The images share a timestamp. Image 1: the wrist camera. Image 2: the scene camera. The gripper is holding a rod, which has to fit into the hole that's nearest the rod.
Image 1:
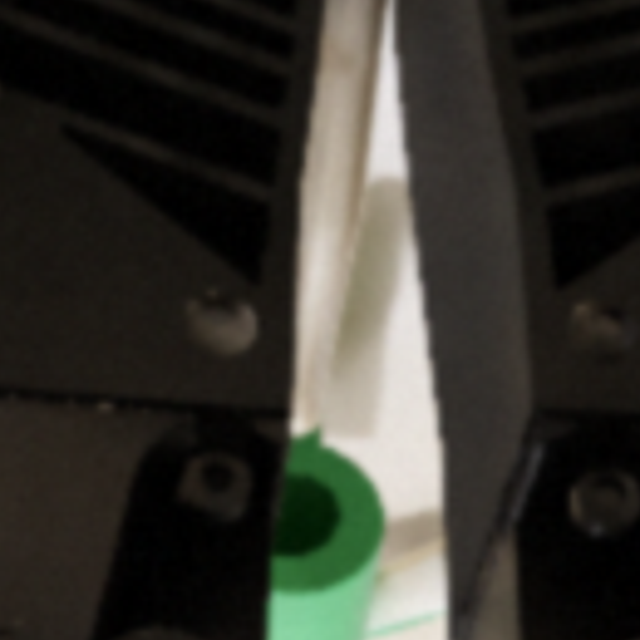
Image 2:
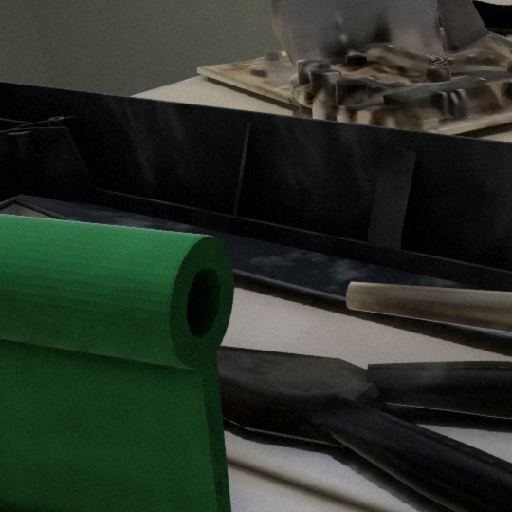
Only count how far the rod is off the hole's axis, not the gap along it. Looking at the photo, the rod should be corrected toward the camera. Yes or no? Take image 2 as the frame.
No

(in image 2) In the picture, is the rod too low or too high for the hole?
It's too high in the picture.

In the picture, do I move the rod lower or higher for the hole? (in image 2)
Move it lower in the picture.

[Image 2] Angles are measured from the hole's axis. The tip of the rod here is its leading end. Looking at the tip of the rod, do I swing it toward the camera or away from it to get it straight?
Toward

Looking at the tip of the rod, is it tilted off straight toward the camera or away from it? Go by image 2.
Away

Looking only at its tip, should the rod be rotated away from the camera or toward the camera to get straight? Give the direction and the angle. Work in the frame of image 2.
Toward the camera, 2°
